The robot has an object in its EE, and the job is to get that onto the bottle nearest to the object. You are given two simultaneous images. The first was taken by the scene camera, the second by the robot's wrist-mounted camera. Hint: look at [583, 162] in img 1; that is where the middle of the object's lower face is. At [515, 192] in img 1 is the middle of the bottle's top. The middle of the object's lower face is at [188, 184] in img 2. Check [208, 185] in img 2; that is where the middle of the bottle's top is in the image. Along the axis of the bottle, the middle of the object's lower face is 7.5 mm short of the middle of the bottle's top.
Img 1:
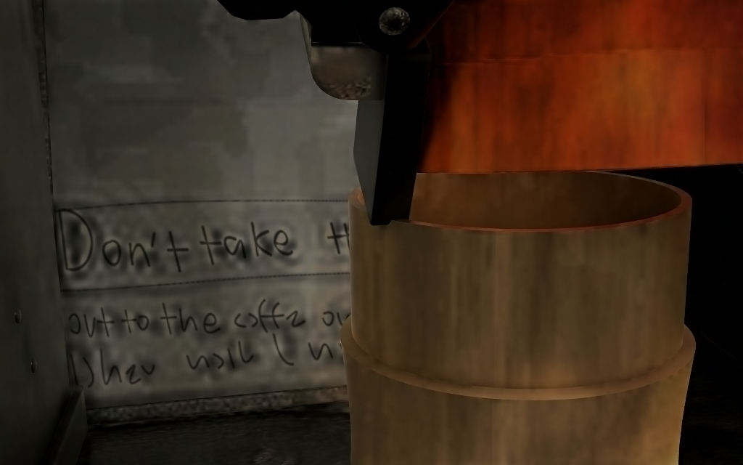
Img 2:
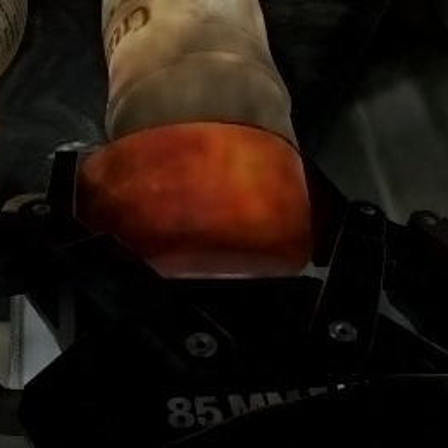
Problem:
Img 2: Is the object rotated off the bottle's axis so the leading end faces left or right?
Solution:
Right
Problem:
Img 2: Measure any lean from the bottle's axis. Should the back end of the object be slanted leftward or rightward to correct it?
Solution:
It should be slanted rightward.
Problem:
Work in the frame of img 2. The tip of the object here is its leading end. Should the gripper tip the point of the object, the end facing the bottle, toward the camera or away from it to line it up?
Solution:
Away from it
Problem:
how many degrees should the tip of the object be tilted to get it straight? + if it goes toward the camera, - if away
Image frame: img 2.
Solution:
-7°
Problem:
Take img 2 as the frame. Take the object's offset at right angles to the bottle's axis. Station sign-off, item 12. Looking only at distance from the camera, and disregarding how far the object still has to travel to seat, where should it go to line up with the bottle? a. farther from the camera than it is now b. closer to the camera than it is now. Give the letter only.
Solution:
a
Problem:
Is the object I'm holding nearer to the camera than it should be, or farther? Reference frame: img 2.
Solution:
It's nearer than it should be.
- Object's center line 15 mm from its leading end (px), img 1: [582, 84]
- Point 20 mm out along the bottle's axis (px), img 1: [517, 95]
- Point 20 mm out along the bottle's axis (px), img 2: [215, 234]
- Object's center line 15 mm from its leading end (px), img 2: [192, 227]
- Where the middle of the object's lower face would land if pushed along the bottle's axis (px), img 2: [186, 166]
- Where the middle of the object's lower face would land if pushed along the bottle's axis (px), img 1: [582, 200]
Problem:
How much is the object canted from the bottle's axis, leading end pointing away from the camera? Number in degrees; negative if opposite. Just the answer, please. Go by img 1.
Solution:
-7
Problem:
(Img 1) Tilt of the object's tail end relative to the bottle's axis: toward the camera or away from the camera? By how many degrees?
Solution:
7° away
